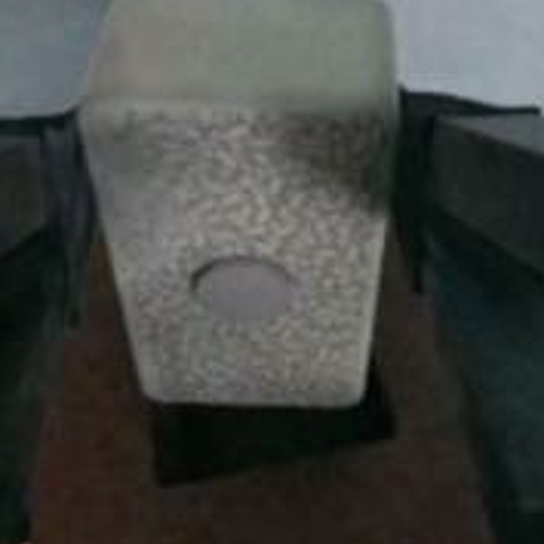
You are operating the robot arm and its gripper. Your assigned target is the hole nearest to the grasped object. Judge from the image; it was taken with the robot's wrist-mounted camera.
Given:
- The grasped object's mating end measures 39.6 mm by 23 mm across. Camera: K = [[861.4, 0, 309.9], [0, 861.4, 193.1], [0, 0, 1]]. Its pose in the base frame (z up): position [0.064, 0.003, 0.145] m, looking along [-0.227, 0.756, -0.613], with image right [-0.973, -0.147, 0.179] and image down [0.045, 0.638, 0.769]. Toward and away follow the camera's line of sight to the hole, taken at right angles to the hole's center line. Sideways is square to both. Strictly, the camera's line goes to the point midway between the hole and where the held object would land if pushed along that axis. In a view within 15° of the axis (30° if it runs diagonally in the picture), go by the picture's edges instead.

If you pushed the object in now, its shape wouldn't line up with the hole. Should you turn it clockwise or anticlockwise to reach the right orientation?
Turn it anticlockwise.
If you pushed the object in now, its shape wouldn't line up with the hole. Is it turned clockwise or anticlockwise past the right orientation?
It's turned clockwise past it.
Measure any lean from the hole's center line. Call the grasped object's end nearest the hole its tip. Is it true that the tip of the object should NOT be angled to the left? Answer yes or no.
yes
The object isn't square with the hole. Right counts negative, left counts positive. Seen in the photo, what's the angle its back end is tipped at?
-8°
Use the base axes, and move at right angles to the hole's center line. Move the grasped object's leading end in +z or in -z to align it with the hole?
+z
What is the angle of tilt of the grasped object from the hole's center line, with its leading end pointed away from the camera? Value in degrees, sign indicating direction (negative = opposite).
-2
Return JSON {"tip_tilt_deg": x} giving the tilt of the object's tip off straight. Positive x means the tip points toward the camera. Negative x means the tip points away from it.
{"tip_tilt_deg": 2}
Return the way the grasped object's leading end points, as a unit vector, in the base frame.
[-0.14, 0.99, 0.06]
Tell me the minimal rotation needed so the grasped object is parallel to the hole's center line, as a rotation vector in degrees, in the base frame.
[-3, -1, 8]
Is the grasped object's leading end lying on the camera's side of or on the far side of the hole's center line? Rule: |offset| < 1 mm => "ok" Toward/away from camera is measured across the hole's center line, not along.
Far side
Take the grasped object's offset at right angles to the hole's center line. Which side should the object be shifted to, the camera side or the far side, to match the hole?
The camera side, 5.5 mm.
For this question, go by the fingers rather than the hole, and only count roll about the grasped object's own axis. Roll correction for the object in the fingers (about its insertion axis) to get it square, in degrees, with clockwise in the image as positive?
-5°
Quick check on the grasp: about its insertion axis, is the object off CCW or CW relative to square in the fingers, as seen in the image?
CW
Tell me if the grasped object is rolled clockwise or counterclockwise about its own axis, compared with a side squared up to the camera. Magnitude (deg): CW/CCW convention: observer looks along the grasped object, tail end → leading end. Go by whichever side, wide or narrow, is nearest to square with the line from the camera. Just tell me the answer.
Clockwise, 8 degrees
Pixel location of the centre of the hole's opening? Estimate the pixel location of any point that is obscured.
(266, 391)
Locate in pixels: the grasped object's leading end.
(257, 351)
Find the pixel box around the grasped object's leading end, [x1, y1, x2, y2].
[148, 298, 356, 410]
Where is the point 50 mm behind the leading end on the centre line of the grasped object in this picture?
(241, 165)
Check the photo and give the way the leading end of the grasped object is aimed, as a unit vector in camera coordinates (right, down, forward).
[0.00, 0.67, 0.74]
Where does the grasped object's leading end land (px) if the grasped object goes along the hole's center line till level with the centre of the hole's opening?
(262, 365)
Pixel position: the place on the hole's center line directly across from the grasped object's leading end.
(261, 378)
